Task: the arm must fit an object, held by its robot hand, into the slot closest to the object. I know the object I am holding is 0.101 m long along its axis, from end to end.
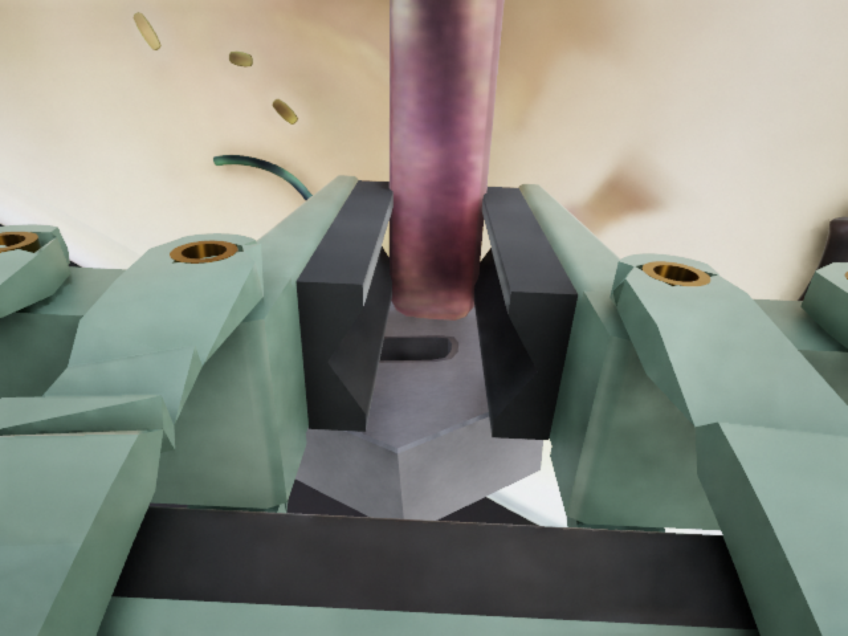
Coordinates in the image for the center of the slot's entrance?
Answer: (408, 348)
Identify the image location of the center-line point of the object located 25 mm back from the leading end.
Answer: (439, 200)
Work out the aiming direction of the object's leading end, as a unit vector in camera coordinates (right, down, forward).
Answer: [-0.03, 0.88, 0.47]
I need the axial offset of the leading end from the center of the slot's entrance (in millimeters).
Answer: 8.0
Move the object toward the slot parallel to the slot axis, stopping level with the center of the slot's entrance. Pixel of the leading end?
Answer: (436, 347)
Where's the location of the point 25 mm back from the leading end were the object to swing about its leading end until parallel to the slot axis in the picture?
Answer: (430, 200)
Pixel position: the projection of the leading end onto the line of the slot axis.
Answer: (406, 317)
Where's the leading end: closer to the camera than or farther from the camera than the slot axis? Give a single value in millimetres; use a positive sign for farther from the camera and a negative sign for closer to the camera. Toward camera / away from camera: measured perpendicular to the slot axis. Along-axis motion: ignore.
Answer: 0.0
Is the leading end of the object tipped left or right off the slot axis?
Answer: left
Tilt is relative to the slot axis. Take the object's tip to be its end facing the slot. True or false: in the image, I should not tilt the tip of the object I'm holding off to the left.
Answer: True
